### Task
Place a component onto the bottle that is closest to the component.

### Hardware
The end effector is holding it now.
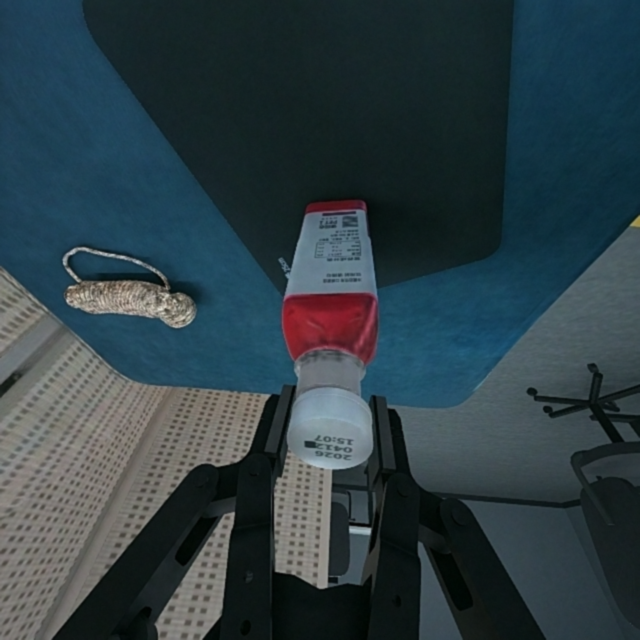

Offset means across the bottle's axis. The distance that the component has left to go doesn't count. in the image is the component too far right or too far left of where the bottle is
too far right
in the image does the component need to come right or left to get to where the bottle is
left
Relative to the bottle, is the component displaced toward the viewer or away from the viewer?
Away from the viewer
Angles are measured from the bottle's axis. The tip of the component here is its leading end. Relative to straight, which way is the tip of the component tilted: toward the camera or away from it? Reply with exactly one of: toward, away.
away
